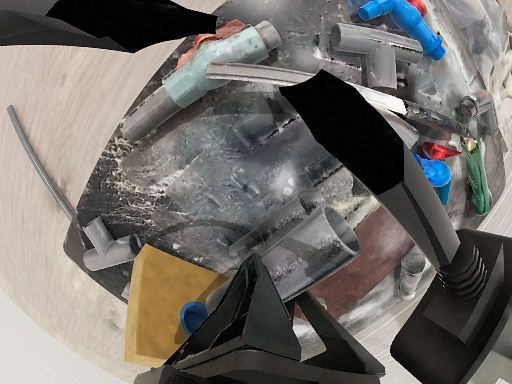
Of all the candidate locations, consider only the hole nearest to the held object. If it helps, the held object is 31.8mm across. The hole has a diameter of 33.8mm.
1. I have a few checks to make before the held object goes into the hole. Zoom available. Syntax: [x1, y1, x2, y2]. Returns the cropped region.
[150, 174, 360, 384]
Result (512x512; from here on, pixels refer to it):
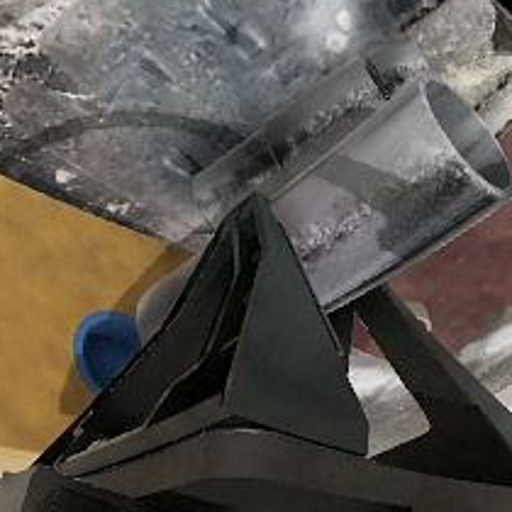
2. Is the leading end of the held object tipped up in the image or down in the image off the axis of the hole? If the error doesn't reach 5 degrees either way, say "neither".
neither
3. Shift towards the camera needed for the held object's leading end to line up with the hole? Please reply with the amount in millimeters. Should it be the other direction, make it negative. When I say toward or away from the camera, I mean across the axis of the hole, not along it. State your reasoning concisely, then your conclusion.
Leading end at (181, 328), hole at (124, 361)
Gap along the axis ≈ 34.3 mm
Pushed straight in, it lands at (121, 368)
Its miss has a component of 7.3 px closer to the camera
Scale that way ≈ 2.07 px/mm
Offset = 7.3 / 2.07 = 3.5 mm
Answer: -3.5
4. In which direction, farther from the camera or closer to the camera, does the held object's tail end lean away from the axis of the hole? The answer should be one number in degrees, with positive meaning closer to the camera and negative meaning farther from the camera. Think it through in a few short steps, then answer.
If it were straight, the held object would be seen about 49° from end-on
It's seen about 38° from end-on
Its tail end leans 49 - 38 = 11° closer to the camera, so its leading end points farther from the camera
Answer: 11
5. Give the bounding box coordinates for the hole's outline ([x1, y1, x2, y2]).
[82, 319, 164, 405]
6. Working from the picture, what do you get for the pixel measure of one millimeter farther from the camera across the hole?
2.0
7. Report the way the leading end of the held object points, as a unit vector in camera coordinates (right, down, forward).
[-0.62, 0.65, 0.44]
